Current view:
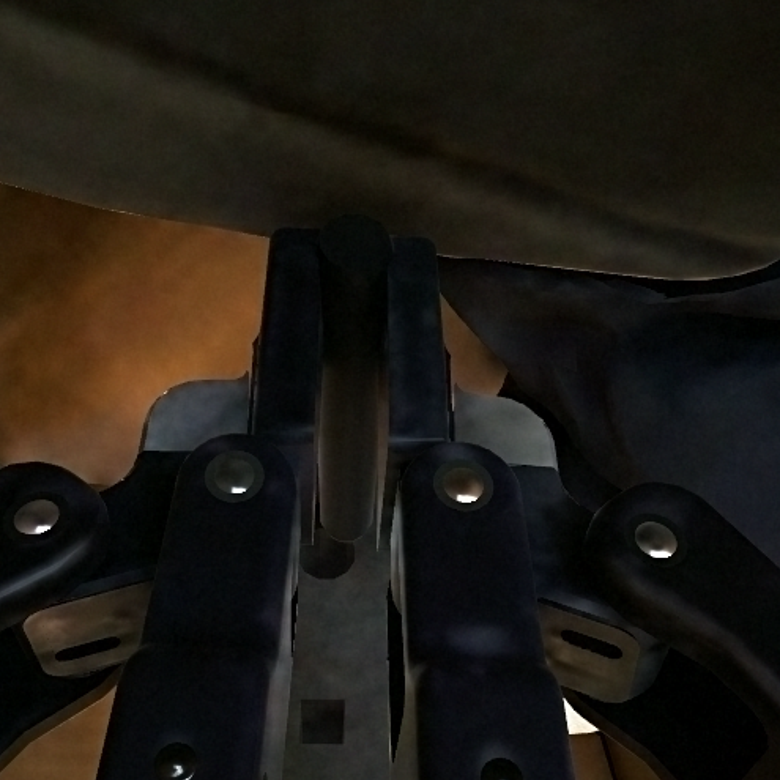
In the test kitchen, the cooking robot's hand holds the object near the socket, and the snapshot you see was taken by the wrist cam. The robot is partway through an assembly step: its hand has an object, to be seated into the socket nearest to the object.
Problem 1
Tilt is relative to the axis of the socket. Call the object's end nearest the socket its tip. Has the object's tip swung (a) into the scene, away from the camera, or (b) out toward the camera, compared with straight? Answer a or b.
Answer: a
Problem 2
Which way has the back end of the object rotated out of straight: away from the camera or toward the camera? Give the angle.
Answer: Toward the camera, 7°
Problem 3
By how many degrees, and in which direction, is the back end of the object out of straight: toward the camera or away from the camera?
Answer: 7°, toward the camera
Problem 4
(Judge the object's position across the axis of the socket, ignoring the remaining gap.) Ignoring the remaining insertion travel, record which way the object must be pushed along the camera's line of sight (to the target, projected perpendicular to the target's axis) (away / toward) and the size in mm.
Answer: Toward, 2.5 mm
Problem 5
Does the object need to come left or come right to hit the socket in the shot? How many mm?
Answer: Left, 4.1 mm
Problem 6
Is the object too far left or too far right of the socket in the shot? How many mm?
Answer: Right, 4.1 mm
